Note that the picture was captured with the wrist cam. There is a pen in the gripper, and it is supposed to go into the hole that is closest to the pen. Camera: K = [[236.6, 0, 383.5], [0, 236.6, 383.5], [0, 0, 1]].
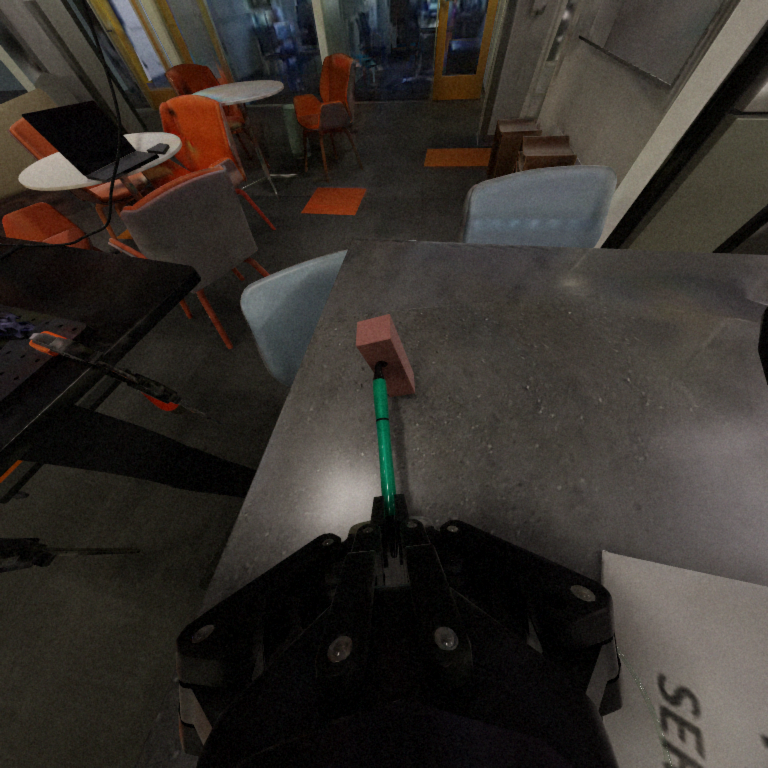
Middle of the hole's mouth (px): (381, 364)
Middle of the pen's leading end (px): (377, 365)
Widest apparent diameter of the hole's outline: 12 px
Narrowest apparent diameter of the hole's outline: 7 px
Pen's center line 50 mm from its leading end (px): (382, 416)
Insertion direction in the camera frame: [-0.01, -0.86, 0.51]
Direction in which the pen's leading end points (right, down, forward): [-0.08, -0.86, 0.50]
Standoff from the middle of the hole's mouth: 0.6 mm
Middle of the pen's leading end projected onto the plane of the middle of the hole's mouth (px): (377, 364)

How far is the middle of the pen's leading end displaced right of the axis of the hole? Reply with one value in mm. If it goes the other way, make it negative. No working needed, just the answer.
-3.6

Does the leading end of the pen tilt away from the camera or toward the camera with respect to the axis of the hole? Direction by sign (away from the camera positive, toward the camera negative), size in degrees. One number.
0

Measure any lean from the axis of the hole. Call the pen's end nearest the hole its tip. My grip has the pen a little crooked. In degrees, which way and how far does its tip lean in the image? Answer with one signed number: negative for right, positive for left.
4°

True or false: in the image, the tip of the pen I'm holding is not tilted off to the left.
False
